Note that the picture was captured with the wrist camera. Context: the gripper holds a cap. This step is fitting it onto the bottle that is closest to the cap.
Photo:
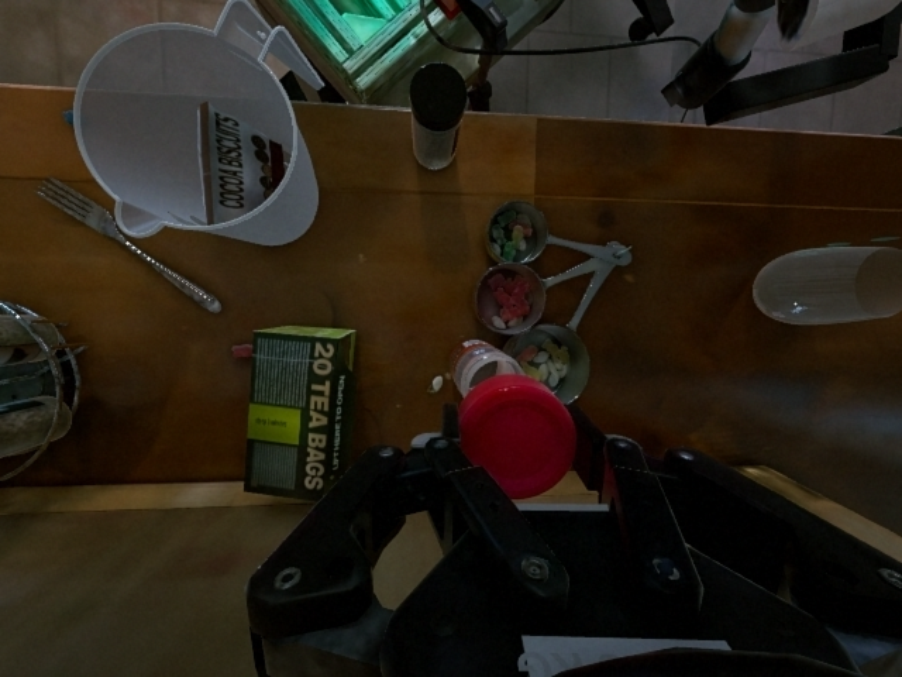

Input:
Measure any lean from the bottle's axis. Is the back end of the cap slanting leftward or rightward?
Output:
It slants leftward.
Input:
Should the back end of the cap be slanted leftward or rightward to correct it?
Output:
It should be slanted rightward.
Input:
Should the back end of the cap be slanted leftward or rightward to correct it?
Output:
It should be slanted rightward.
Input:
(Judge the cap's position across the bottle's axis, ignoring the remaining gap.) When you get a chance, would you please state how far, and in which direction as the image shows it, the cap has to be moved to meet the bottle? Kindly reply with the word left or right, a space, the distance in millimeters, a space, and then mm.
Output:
right 13.8 mm
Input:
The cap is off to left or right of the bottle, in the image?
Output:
Left
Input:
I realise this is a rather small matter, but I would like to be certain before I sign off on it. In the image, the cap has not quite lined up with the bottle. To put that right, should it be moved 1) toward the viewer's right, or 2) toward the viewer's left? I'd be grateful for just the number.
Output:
1
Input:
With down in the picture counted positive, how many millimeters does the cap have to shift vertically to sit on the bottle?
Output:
2.2 mm
